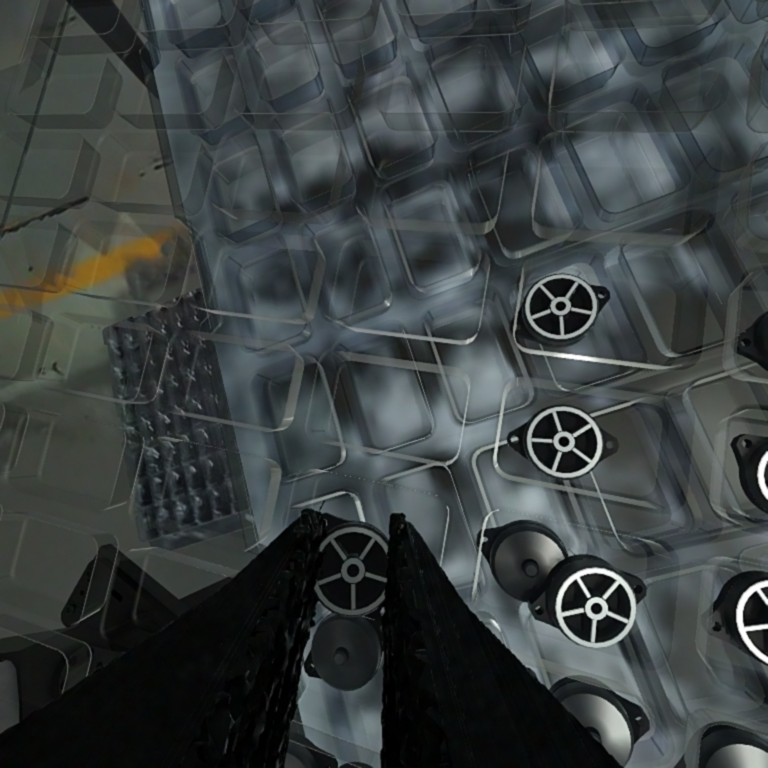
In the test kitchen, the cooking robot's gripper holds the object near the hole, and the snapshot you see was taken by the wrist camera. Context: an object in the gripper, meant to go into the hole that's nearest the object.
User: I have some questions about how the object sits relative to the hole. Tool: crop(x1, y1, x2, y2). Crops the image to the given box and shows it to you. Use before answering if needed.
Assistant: crop(230, 410, 560, 740)
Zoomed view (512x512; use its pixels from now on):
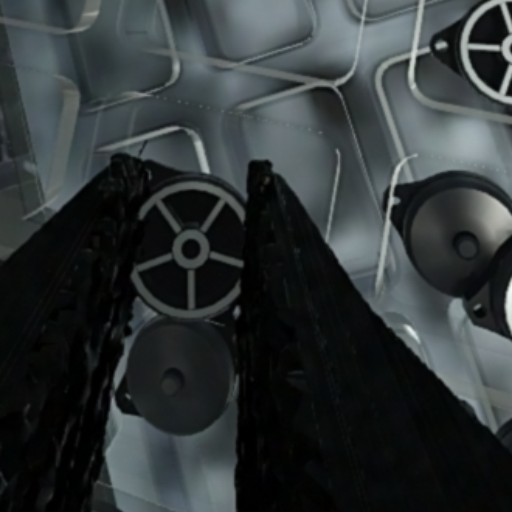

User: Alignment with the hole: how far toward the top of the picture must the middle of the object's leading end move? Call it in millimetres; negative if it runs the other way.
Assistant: 4.8

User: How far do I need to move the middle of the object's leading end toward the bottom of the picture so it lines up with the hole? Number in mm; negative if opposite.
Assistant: -4.8

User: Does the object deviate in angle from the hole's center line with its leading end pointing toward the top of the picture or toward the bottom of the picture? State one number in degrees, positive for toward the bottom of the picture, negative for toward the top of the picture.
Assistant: 3

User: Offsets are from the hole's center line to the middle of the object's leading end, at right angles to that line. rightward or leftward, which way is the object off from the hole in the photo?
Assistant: rightward

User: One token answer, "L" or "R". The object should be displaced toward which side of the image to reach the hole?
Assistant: L

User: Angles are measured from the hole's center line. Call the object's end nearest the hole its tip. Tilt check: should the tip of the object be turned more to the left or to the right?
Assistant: right

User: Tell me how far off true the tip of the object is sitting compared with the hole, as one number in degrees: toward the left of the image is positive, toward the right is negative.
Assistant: 16°
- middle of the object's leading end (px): (191, 240)
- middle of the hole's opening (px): (206, 189)
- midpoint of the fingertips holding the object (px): (195, 198)
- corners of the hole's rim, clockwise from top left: (107, 84), (346, 135), (318, 307), (75, 240)
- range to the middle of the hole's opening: 12.0 cm
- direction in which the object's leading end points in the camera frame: [-0.05, 0.21, 0.98]
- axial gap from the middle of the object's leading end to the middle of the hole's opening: 13.6 mm
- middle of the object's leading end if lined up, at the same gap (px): (181, 204)
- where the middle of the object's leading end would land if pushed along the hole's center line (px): (215, 220)
